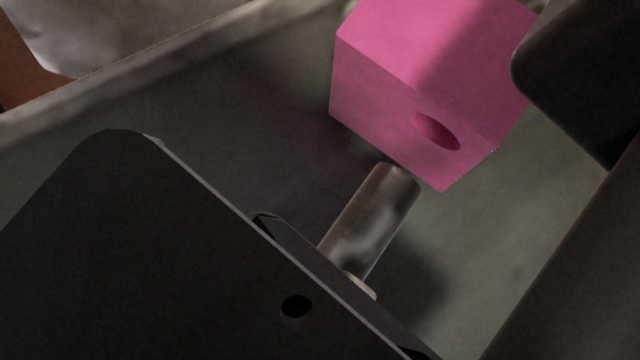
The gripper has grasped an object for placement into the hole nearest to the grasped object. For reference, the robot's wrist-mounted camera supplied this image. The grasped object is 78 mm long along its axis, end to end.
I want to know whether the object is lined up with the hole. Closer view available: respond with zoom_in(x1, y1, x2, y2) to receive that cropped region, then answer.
zoom_in(290, 60, 540, 310)
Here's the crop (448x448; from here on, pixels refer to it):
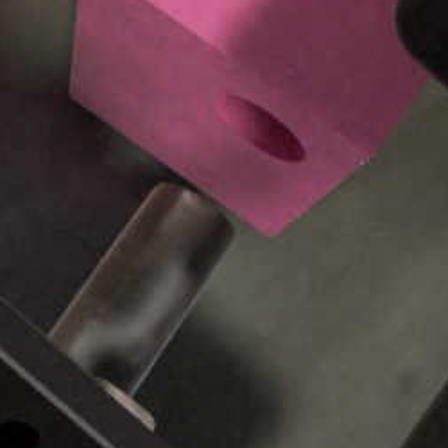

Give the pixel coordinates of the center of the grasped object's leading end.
(195, 212)

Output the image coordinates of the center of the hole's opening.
(257, 127)

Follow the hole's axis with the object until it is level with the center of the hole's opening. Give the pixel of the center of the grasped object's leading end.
(257, 126)

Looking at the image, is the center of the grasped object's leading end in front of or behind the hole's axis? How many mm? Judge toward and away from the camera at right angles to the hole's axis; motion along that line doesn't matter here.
in front, 0.3 mm

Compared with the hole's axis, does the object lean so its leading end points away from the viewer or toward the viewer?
away

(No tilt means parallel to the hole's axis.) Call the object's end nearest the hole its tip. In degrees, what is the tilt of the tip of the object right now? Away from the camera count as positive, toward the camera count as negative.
+10°

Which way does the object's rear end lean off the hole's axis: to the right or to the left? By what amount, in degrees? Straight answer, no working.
right, 1°
